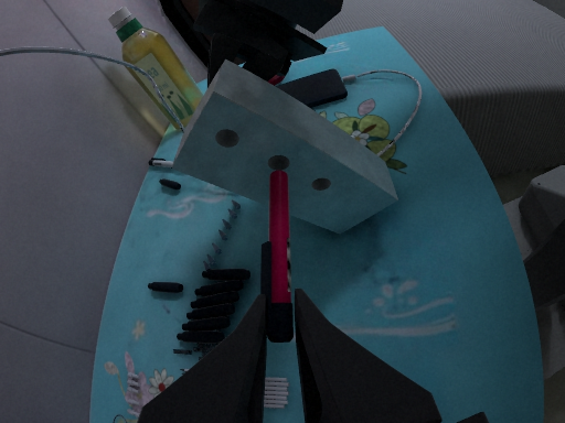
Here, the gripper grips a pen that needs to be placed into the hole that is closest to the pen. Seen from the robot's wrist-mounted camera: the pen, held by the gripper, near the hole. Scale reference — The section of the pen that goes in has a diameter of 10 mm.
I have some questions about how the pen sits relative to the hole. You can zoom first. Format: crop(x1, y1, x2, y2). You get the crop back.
crop(230, 120, 350, 240)
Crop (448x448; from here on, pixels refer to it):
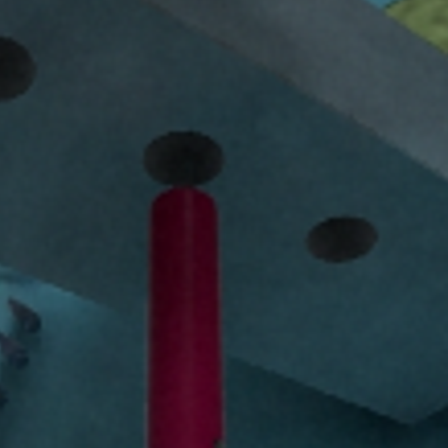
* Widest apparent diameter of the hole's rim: 81 px
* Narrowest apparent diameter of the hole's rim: 57 px
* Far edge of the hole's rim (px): [183, 188]

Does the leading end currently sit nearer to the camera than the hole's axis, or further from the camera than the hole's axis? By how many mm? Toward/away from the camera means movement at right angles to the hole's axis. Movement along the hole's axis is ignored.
Nearer, 3.9 mm

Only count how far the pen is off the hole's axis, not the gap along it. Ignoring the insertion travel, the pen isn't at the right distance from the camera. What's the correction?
Move it farther from the camera.
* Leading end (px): [183, 205]
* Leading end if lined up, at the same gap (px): [184, 223]
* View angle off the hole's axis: 45 deg
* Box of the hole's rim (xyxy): [142, 131, 224, 188]
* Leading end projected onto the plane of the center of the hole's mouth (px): [182, 142]
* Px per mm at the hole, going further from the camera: 4.5

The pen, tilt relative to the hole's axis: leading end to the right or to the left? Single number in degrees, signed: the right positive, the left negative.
0
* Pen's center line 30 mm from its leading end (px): [184, 397]
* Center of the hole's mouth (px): [183, 160]

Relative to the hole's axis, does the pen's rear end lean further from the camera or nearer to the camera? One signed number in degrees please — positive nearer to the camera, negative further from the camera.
-7

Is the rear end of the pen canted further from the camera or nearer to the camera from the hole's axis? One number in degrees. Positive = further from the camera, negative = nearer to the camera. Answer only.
7
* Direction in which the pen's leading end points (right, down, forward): [-0.01, -0.89, 0.45]
